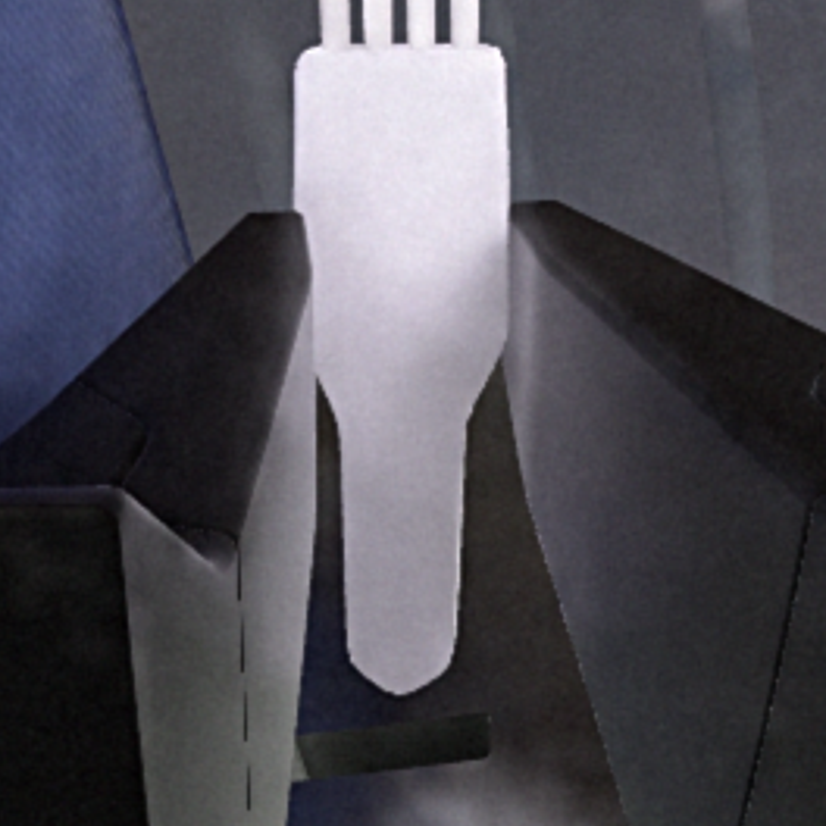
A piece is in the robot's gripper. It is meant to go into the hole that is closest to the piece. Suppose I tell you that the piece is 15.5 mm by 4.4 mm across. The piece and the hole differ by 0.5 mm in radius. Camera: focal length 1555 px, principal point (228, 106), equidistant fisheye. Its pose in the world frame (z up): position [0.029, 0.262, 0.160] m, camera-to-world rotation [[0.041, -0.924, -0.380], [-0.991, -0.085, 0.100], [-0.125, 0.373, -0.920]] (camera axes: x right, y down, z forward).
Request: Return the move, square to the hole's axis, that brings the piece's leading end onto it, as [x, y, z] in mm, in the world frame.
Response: [-0.7, 2.3, 0.1]

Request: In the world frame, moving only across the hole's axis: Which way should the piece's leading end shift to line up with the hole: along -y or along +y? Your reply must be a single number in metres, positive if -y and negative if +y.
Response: -0.002

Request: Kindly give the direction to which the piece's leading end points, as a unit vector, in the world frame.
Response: [-0.97, -0.10, 0.23]

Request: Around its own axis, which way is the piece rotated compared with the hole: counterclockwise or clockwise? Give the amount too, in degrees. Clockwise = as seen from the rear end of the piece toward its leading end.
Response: 2° clockwise

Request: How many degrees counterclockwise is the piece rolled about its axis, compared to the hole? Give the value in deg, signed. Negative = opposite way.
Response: -2

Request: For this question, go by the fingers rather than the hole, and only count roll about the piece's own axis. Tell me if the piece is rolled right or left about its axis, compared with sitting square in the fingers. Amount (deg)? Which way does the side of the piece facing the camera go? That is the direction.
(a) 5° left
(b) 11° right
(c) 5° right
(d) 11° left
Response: d

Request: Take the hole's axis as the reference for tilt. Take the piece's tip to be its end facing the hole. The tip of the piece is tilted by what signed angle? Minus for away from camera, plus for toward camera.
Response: +11°

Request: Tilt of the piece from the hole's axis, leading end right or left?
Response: Left

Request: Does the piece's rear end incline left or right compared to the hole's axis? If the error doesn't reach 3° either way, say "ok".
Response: Right

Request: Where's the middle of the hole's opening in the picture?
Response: (388, 747)

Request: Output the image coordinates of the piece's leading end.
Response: (401, 684)

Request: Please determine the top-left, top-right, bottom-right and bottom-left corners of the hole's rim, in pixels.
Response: (292, 735), (489, 711), (490, 758), (285, 781)

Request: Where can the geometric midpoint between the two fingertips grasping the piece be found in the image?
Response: (382, 278)

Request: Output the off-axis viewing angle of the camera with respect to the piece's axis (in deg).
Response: 60

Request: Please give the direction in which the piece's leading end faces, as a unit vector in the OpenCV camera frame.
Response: [0.03, 0.99, 0.14]

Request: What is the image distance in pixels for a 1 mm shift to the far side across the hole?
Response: 8.4

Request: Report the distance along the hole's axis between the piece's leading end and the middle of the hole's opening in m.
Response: 0.007 m

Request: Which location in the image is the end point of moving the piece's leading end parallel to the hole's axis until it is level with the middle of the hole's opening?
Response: (417, 742)
